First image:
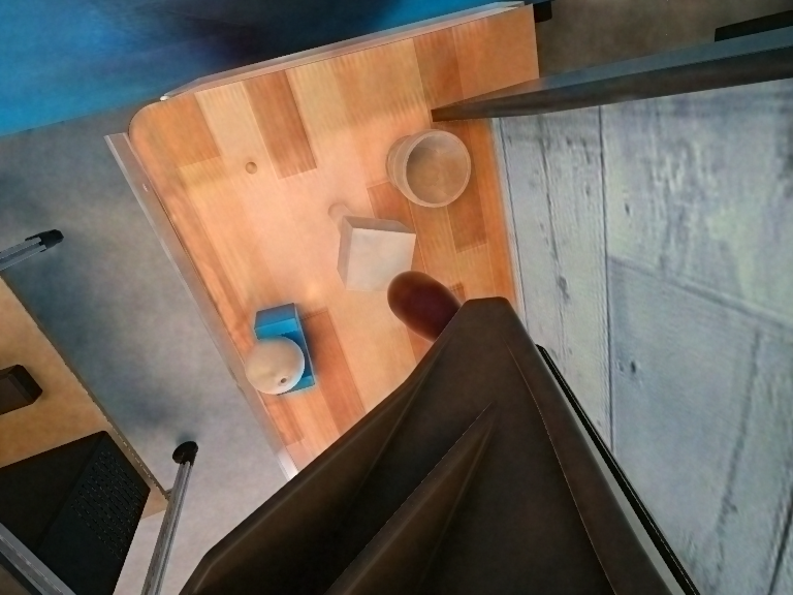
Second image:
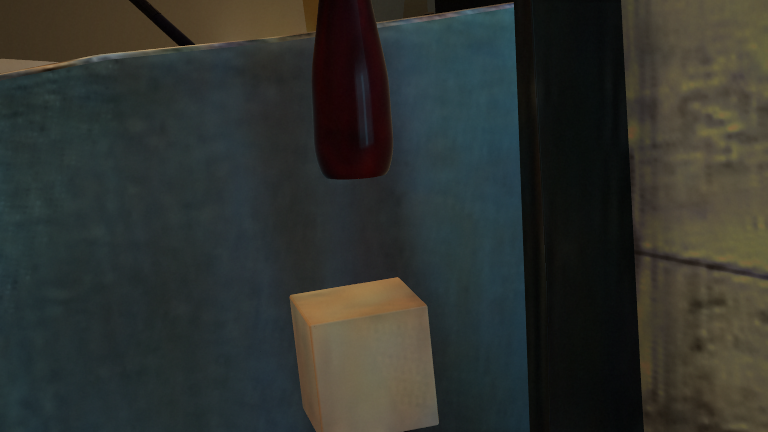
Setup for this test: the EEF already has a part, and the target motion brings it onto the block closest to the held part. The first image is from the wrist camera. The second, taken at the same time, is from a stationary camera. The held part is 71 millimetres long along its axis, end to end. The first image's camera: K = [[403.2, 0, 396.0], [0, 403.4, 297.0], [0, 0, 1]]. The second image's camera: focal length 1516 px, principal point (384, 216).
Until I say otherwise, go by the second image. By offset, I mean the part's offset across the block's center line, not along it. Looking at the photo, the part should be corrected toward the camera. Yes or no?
No
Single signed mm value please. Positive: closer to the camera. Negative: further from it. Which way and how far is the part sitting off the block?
1
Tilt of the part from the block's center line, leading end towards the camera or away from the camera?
towards
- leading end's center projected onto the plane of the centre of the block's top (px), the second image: (369, 299)
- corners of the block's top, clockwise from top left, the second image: (288, 294), (399, 275), (428, 305), (309, 325)
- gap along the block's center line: 31 mm
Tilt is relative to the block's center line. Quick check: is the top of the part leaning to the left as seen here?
No.
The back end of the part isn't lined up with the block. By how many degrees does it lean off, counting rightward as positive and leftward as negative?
+2°
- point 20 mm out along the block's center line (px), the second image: (347, 219)
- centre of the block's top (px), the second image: (356, 299)
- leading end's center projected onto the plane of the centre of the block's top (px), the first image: (386, 266)
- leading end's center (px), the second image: (355, 175)
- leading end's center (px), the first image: (406, 291)
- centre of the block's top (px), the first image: (381, 262)
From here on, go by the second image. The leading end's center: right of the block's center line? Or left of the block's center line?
right
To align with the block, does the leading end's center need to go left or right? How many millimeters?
left, 3 mm
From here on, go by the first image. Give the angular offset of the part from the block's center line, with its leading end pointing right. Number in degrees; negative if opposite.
-4
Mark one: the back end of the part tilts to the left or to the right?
right
